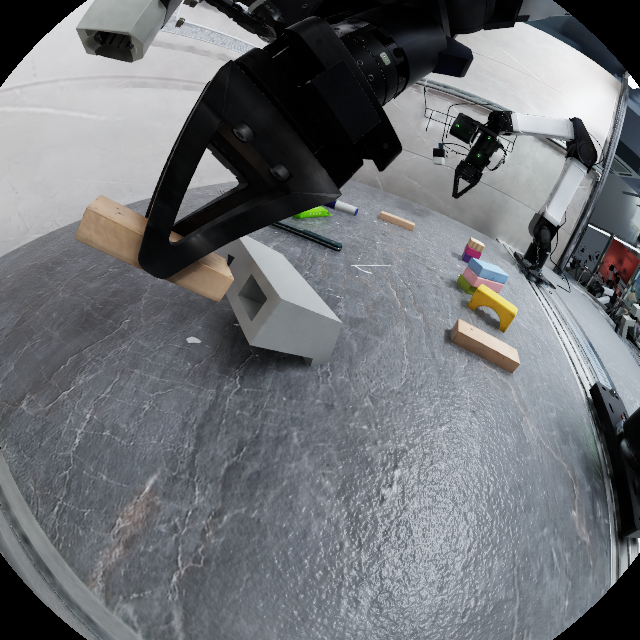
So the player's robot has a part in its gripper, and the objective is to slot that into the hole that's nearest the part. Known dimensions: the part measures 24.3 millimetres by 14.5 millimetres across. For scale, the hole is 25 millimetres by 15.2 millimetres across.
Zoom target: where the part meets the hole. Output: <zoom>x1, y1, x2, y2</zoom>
<zoom>30, 160, 280, 410</zoom>
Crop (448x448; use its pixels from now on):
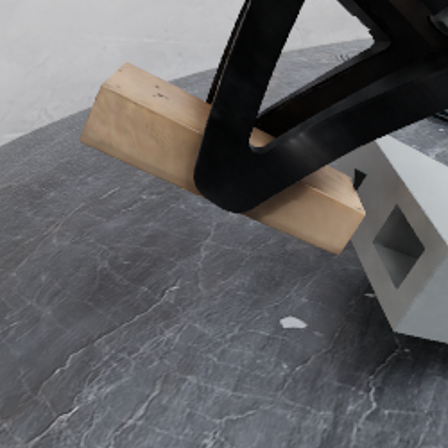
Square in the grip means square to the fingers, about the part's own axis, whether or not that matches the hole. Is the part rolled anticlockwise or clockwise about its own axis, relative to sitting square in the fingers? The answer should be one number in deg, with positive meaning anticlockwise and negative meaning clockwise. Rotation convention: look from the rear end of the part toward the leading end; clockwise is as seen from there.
-8
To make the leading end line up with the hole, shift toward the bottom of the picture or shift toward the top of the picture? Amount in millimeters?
Down, 2.9 mm
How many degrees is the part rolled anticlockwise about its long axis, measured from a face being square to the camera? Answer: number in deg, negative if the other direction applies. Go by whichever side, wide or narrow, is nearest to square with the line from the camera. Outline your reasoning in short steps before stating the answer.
Across its leading end, its midline runs from [331, 234] to [358, 193]
Square to the camera, that would run from [333, 237] to [355, 191]
So it's rolled about 20° clockwise
Answer: -20
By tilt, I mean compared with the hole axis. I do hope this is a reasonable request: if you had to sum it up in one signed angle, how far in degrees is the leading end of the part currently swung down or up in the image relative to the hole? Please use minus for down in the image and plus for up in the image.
-4°
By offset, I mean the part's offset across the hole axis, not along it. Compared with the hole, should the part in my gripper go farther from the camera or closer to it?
It should go closer to the camera.
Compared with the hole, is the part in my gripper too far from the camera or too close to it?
It's too far from the camera.
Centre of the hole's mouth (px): [396, 244]
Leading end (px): [344, 214]
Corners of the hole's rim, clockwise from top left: [397, 203], [425, 248], [396, 290], [372, 241]
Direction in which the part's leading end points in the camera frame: [0.62, 0.31, 0.72]
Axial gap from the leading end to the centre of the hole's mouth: 17.4 mm
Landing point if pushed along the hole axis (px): [391, 232]
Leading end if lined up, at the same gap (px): [348, 226]
